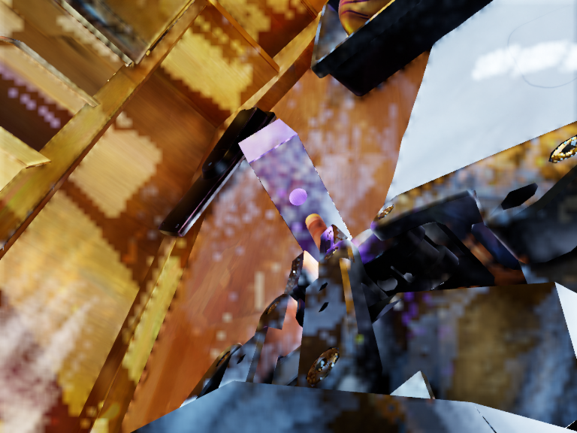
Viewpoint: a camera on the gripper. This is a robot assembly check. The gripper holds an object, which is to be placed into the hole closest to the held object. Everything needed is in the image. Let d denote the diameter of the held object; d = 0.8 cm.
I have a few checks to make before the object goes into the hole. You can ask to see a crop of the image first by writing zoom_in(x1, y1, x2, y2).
zoom_in(250, 170, 350, 270)
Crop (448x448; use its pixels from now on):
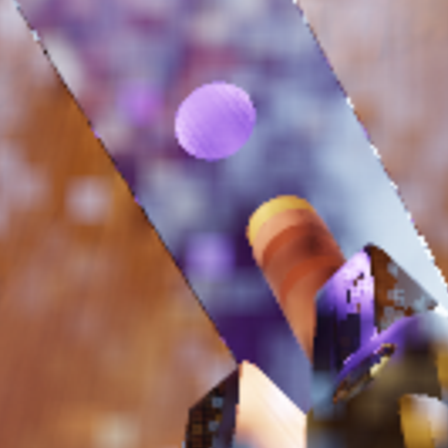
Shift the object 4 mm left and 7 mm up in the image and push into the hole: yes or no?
No. Tilt the object's rear end 8° up in the image, pivoting on its leading end. Then make that move, and guide it straight in.
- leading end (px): (281, 225)
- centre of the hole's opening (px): (215, 121)
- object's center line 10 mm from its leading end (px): (311, 279)
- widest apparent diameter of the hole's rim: 82 px
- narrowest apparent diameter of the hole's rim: 73 px
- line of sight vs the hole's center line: 26°
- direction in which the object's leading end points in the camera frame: [-0.24, -0.52, 0.82]
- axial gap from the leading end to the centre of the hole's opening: 14 mm
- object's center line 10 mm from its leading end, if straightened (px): (311, 266)
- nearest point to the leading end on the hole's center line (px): (249, 168)
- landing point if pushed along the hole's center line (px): (246, 176)
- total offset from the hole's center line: 8 mm
